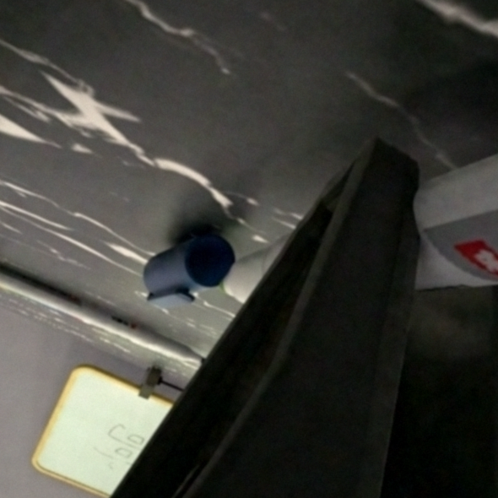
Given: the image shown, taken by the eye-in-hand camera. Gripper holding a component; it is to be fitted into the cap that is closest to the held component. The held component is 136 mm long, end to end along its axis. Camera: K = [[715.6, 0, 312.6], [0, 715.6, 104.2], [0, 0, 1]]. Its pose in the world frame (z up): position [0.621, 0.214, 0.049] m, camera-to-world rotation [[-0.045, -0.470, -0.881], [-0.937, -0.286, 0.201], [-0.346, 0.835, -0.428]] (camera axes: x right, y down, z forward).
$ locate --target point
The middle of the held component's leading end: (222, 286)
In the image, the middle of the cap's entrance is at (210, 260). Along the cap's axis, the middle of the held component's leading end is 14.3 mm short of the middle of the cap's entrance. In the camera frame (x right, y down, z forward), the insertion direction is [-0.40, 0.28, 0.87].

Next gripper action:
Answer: Move the component 5 mm up in the image and 3 mm away from the camera. Then guide it straight in.
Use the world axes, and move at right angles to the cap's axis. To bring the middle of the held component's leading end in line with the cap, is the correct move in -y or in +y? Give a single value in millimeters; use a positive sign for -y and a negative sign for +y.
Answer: -1
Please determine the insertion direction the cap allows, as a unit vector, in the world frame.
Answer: [-0.88, 0.47, 0.00]
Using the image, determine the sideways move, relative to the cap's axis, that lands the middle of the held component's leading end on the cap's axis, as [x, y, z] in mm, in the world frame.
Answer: [0.4, 0.7, -6.3]
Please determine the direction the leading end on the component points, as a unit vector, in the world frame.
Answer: [-0.89, 0.46, 0.00]
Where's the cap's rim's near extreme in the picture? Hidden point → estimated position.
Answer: (188, 266)
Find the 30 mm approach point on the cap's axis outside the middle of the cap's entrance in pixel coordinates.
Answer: (260, 243)
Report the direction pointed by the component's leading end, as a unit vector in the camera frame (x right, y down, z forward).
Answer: [-0.39, 0.29, 0.87]
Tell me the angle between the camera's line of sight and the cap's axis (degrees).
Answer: 17°
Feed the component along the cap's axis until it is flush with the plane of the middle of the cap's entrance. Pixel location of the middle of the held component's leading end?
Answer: (201, 291)
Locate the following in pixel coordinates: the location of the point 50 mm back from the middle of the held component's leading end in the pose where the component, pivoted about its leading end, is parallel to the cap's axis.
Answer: (342, 260)
